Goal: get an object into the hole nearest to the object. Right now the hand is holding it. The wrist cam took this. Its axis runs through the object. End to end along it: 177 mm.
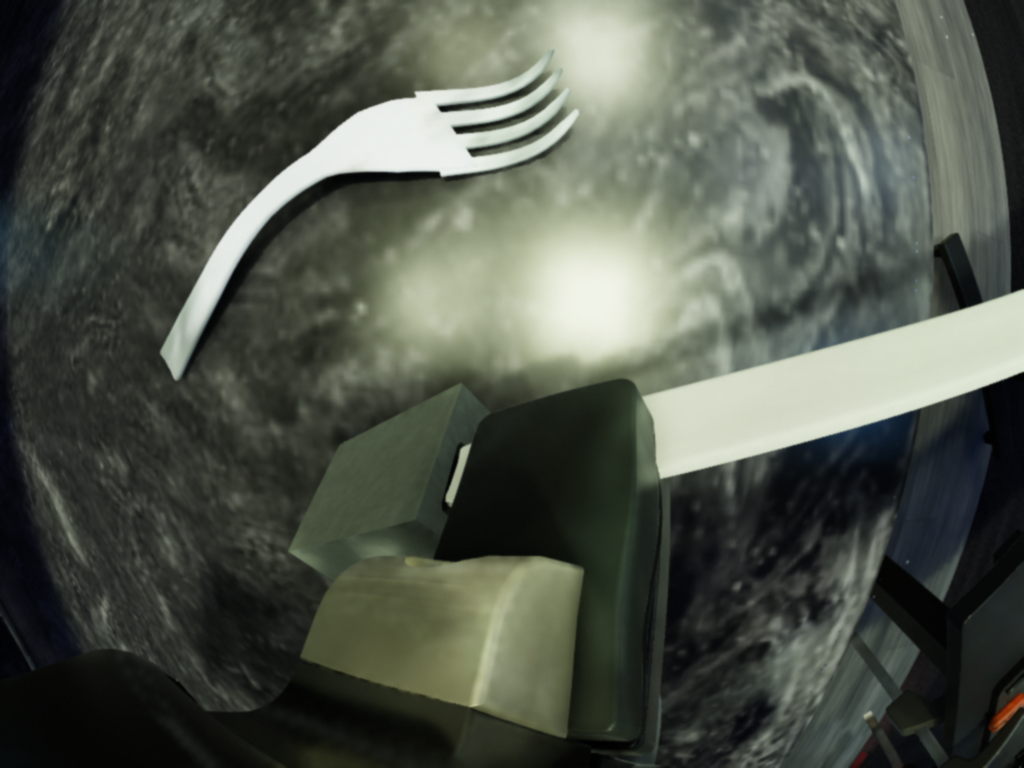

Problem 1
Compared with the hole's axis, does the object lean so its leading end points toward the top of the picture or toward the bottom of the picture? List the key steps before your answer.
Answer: Leading end at [459, 478]
50 mm back along its center line: [836, 392]
If it were straight, that would be at [823, 336]
The difference has a component of 57.9 px toward the bottom of the picture
At about 9.44 px/mm, that's 57.9 / 9.44 = 6.1 mm
Its tail end leans asin(6.1 / 50) = 7° that way, so its leading end points toward the top of the picture
Answer: Up

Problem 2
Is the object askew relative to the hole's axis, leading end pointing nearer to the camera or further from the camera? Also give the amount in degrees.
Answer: 3 deg nearer

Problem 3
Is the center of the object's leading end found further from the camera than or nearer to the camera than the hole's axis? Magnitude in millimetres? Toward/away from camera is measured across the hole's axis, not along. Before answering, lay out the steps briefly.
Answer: Leading end at [459, 478], hole at [459, 480]
Gap along the axis ≈ 5.4 mm
Pushed straight in, it lands at [433, 487]
Its miss has a component of 26.7 px nearer to the camera
Scale that way ≈ 4.3 px/mm
Offset = 26.7 / 4.3 = 6.2 mm
Answer: 6.2 mm nearer

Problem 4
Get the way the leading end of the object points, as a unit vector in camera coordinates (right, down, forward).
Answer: [-0.85, 0.25, 0.46]
